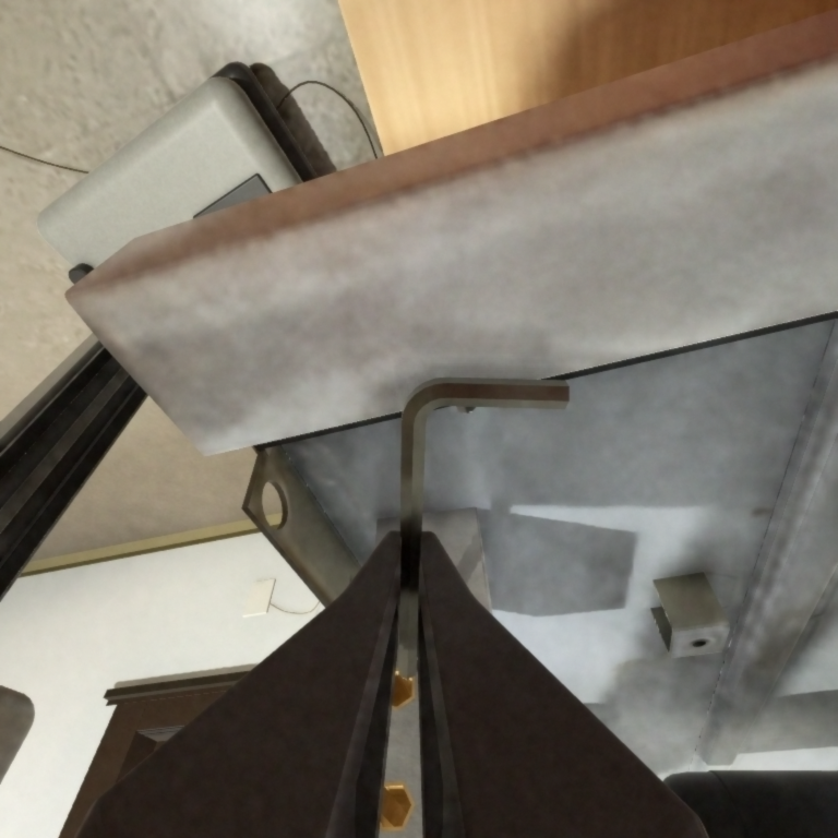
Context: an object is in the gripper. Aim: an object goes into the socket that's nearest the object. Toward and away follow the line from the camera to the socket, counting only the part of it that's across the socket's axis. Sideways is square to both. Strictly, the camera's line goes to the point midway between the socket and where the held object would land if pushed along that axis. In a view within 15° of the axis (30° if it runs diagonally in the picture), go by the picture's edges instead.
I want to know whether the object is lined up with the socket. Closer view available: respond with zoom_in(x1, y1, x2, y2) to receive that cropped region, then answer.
zoom_in(340, 570, 500, 730)
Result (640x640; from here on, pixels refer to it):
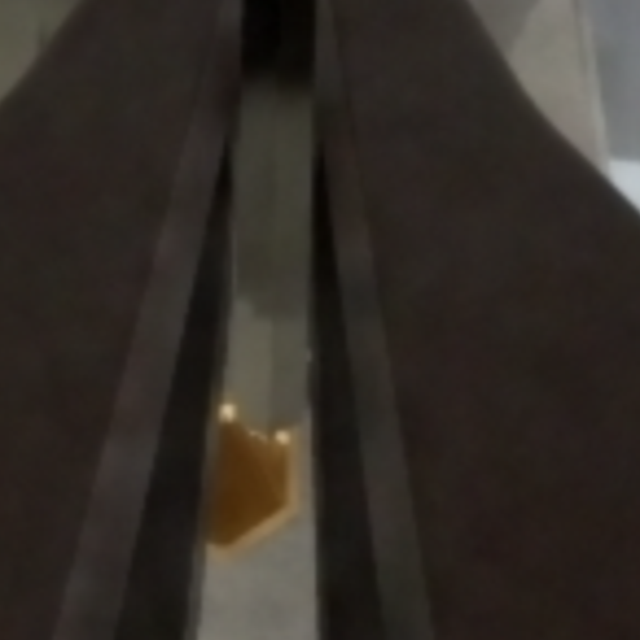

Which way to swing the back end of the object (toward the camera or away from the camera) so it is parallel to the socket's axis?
Toward

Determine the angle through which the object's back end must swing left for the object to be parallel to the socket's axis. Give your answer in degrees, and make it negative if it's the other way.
+16

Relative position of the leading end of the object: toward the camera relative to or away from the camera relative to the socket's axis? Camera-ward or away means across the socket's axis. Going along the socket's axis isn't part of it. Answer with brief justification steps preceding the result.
Leading end at (269, 401), socket at (224, 474)
Gap along the axis ≈ 0.7 mm
Pushed straight in, it lands at (271, 405)
Its miss has a component of 33.1 px away from the camera
Scale that way ≈ 15.13 px/mm
Offset = 33.1 / 15.13 = 2.2 mm
Final answer: Away

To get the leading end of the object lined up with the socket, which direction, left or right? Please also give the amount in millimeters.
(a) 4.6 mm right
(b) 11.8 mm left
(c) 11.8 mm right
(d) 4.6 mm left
d

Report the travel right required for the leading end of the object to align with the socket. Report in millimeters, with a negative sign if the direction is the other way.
-4.6

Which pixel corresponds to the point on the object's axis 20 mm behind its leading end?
(279, 197)

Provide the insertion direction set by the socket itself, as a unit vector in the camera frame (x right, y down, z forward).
[0.17, 0.75, 0.63]

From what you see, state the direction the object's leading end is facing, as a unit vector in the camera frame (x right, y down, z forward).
[-0.04, 0.88, 0.47]

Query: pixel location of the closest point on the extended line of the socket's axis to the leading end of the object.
(222, 469)
